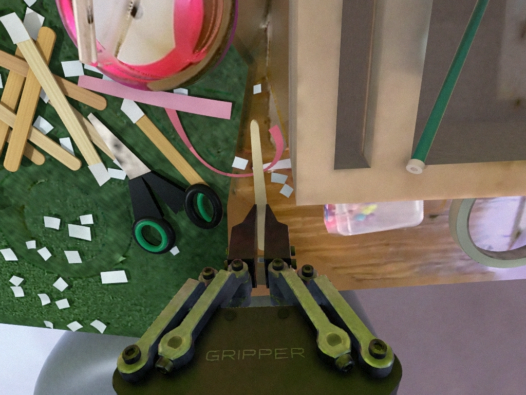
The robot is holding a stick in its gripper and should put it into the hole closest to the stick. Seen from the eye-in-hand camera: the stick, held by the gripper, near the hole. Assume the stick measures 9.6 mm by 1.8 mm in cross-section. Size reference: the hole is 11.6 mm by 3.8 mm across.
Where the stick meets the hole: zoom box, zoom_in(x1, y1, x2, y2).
zoom_in(220, 200, 320, 300)
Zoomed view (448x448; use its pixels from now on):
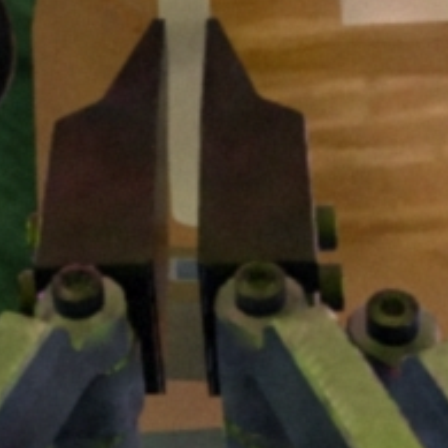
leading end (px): (202, 222)
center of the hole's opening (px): (206, 270)
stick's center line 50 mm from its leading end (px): (184, 17)
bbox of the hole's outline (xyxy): [172, 259, 240, 282]
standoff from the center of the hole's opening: 0.014 m
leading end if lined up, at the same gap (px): (203, 232)
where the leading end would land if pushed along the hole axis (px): (205, 261)
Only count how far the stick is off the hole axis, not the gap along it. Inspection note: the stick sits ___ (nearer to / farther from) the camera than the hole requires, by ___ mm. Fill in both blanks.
Farther from, 2 mm
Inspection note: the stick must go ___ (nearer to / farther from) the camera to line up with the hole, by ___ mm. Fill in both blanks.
Nearer to, 2 mm
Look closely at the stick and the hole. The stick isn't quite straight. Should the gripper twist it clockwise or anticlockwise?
clockwise
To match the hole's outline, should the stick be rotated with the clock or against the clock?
with
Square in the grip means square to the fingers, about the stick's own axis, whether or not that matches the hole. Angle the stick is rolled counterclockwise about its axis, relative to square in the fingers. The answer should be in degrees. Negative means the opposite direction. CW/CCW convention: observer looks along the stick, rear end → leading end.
0
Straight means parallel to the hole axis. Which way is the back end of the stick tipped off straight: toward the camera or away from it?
The back end is tipped away from the camera.
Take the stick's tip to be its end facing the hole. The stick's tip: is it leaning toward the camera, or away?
toward
